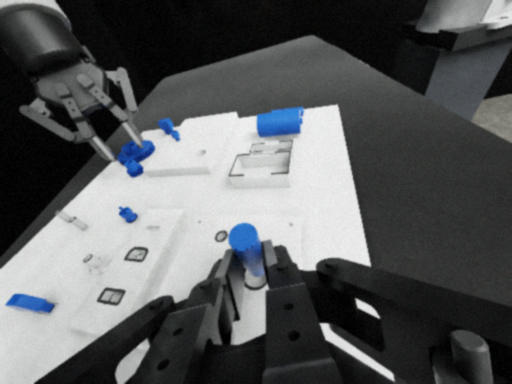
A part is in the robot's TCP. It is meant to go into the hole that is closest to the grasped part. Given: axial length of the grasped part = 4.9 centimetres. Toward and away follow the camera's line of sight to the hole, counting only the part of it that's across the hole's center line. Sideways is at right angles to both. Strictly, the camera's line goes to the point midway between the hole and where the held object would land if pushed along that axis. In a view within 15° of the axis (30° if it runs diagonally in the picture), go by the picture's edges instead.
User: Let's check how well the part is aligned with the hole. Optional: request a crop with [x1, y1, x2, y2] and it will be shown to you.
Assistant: [210, 190, 310, 290]
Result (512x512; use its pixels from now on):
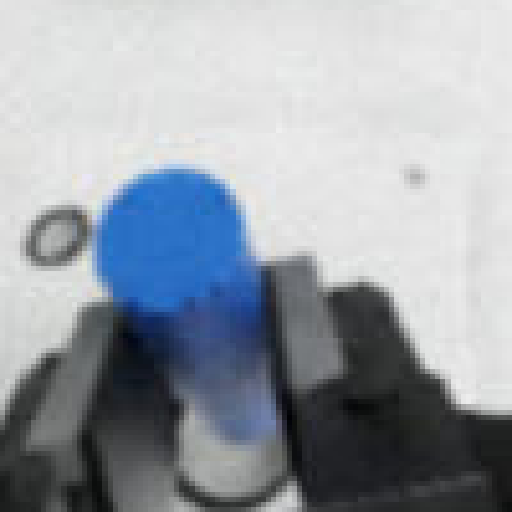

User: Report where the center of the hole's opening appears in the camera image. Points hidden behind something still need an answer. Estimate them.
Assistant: x=234, y=436

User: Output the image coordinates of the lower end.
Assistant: x=243, y=386

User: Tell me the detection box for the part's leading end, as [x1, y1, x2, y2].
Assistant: [188, 330, 300, 446]

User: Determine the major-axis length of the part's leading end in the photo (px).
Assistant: 117

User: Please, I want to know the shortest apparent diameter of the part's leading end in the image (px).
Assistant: 110

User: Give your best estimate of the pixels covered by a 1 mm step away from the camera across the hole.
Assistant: 6.6

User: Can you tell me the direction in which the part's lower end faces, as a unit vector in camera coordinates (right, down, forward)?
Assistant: [0.17, 0.60, 0.78]

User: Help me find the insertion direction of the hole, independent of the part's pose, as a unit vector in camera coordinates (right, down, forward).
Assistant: [0.22, 0.68, 0.69]

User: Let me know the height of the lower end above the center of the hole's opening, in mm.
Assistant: 9.3

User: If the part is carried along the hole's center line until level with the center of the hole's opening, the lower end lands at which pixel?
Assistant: x=257, y=413

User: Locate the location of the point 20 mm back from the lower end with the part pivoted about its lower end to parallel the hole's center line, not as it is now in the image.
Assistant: x=209, y=318

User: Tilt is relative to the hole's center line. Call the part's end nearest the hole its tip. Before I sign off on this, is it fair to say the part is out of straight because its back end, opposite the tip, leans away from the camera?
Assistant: No

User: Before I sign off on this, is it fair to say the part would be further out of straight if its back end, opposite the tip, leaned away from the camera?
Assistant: No

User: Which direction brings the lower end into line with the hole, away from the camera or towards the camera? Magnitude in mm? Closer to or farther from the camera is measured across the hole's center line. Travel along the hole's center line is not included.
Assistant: 1.1 mm towards

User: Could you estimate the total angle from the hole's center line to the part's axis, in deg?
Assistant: 8
